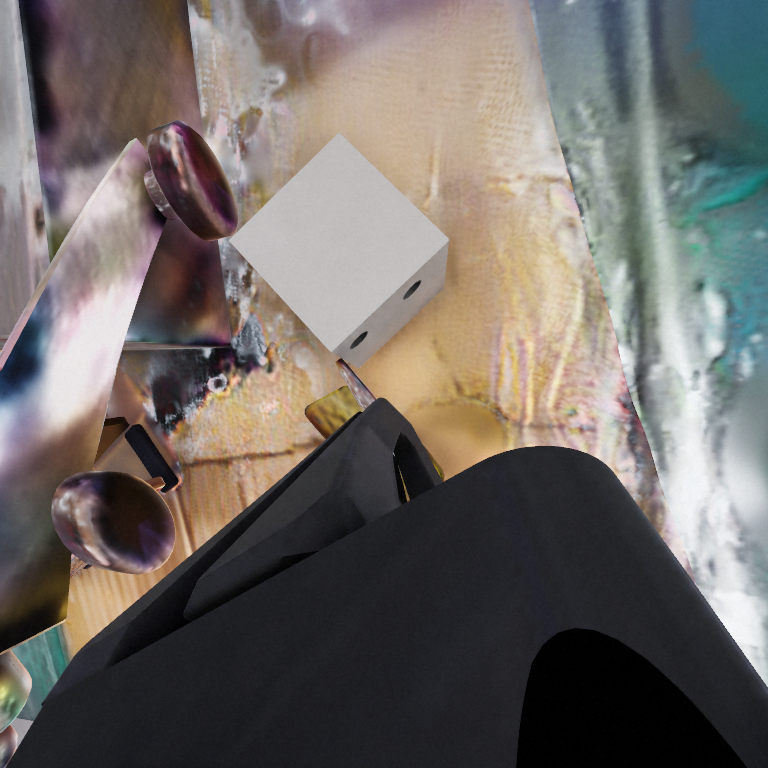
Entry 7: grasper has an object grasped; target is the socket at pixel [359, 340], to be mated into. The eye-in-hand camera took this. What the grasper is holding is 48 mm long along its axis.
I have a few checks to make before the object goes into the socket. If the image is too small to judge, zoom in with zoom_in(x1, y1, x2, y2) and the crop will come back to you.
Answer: zoom_in(270, 310, 390, 430)
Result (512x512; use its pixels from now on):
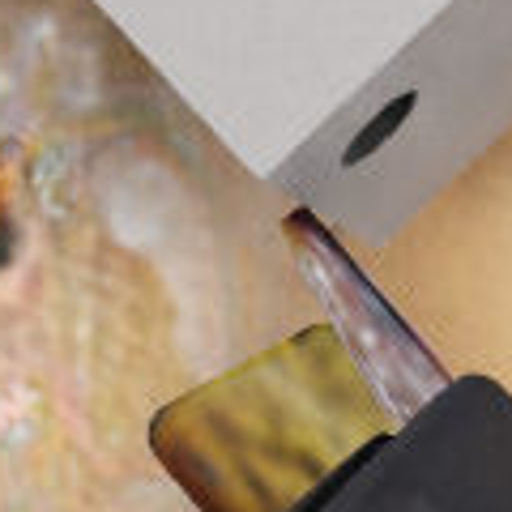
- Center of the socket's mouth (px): (379, 128)
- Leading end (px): (288, 212)
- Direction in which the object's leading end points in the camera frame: [-0.58, -0.81, -0.01]
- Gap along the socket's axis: 1.0 mm
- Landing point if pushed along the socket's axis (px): (279, 202)
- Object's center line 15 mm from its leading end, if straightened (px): (431, 369)
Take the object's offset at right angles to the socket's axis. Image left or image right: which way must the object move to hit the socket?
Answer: Image right
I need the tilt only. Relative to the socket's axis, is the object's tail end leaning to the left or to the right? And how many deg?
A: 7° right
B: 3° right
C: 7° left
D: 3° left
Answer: C
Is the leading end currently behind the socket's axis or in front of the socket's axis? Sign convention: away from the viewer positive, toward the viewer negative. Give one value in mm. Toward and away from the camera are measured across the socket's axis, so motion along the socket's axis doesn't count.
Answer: -3.7
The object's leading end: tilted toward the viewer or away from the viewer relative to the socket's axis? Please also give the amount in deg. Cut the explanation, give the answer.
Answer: Toward, 9°
